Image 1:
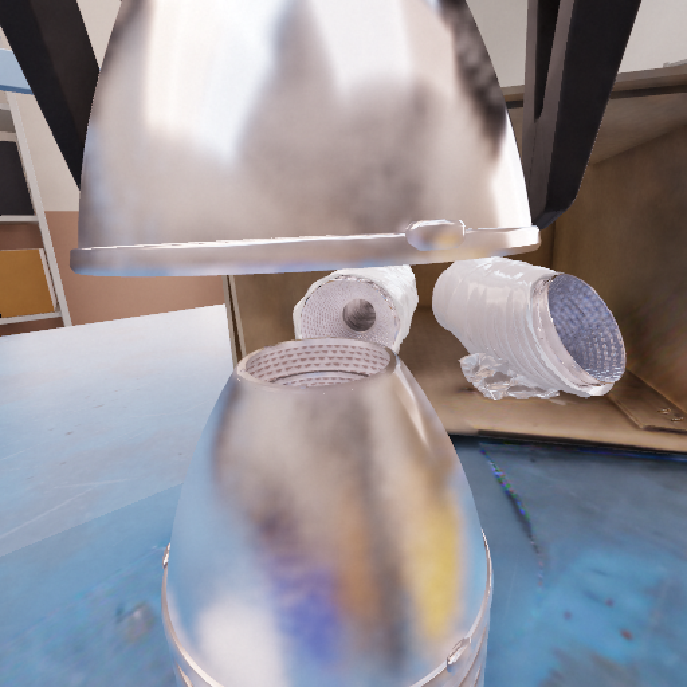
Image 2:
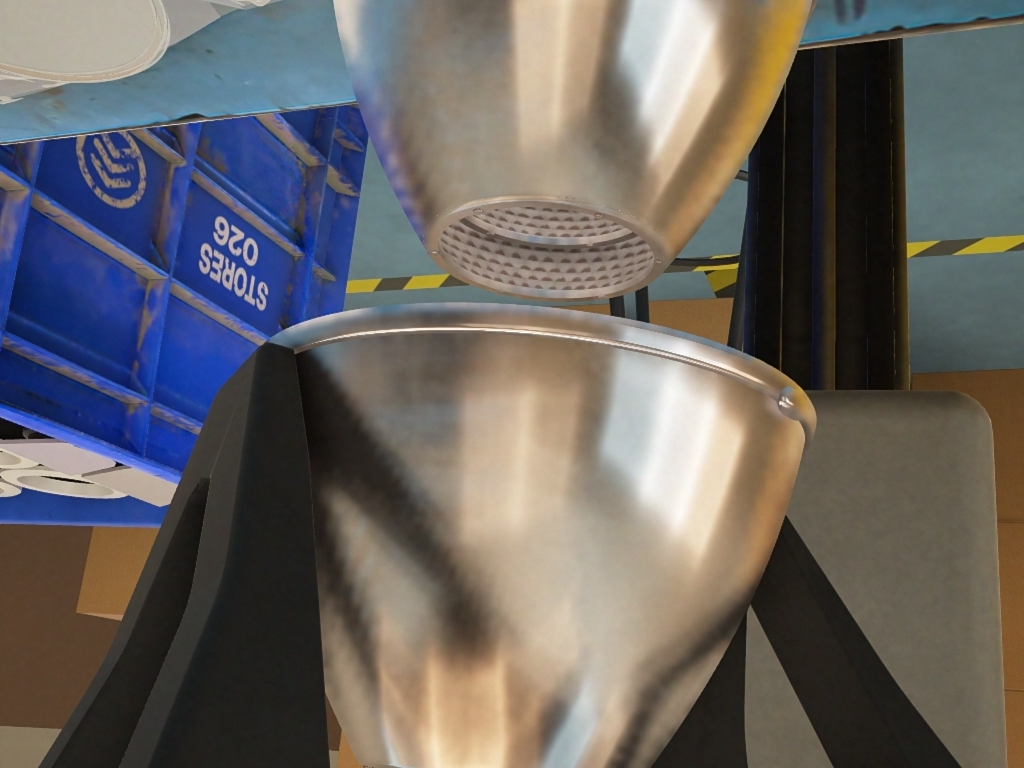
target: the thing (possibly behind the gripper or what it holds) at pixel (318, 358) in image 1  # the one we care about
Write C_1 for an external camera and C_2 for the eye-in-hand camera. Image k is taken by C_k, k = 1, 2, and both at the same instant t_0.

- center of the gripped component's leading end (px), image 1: (314, 254)
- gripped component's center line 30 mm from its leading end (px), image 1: (301, 56)
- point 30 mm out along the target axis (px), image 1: (309, 197)
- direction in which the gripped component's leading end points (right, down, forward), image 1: [0.05, 0.96, 0.27]
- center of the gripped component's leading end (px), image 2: (529, 410)
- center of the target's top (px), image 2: (545, 256)
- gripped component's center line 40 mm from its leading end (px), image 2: (499, 734)
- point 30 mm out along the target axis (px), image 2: (526, 478)
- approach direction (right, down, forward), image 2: [0.09, -0.95, 0.30]
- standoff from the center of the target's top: 20 mm
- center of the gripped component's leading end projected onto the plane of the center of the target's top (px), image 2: (542, 265)
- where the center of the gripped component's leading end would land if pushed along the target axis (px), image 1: (320, 362)
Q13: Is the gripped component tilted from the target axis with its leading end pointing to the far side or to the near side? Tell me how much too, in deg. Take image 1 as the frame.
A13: near side, 1°
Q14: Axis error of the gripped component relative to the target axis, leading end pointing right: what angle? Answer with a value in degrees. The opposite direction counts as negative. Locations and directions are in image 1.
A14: 1
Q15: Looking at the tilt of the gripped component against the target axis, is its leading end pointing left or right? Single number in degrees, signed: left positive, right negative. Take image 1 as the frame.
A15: -1
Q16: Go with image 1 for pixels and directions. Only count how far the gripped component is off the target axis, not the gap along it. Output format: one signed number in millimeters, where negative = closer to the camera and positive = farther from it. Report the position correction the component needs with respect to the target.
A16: 3
